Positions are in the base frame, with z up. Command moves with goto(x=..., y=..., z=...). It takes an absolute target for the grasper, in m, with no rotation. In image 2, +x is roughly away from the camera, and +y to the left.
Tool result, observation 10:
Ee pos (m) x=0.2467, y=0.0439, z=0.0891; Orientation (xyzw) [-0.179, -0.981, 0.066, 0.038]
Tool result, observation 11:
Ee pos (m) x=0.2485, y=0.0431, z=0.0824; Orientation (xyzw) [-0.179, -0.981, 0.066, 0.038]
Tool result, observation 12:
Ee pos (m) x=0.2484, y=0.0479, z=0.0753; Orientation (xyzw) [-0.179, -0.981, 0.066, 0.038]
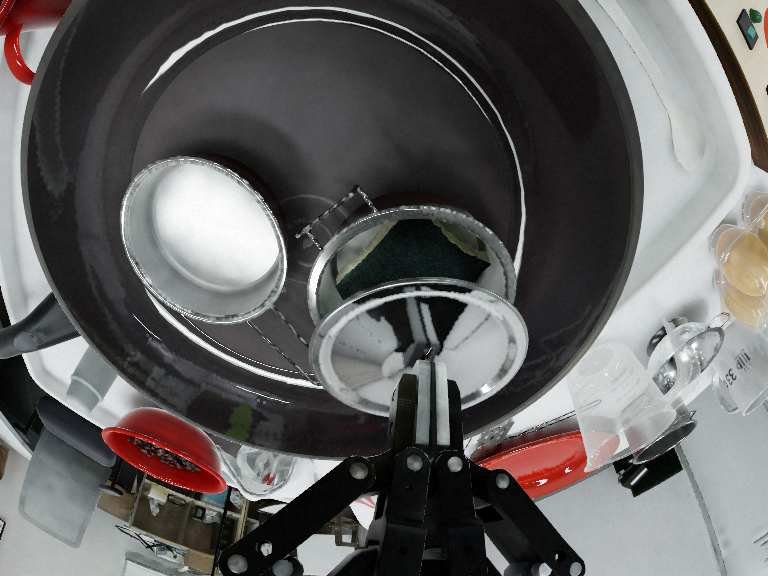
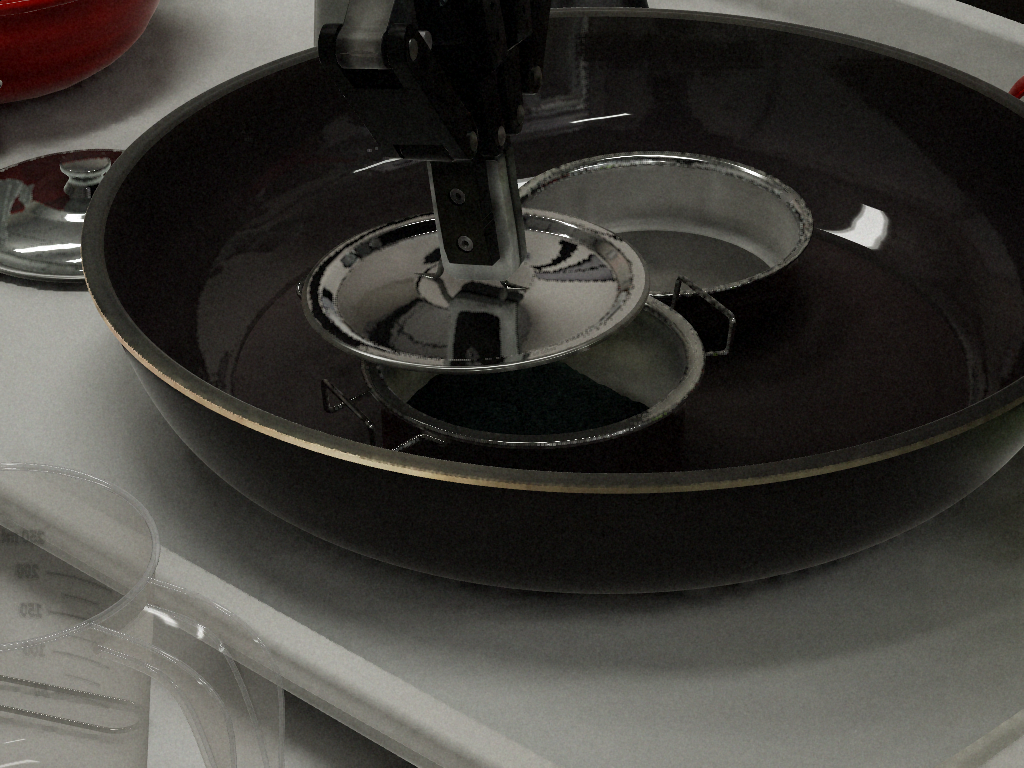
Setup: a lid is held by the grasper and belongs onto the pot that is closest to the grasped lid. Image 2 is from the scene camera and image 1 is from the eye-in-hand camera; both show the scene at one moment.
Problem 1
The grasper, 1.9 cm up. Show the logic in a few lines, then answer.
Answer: Now at x=0.2484, y=0.0479, z=0.0753
Move by x=0.0000, y=0.0000, z=0.0190
x: 0.2484 + 0.0000 = 0.2484
y: 0.0479 + 0.0000 = 0.0479
z: 0.0753 + 0.0190 = 0.0943
=> goto(x=0.2484, y=0.0479, z=0.0943)
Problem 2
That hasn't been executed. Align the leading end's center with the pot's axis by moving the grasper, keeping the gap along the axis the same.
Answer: goto(x=0.2486, y=0.0319, z=0.0753)
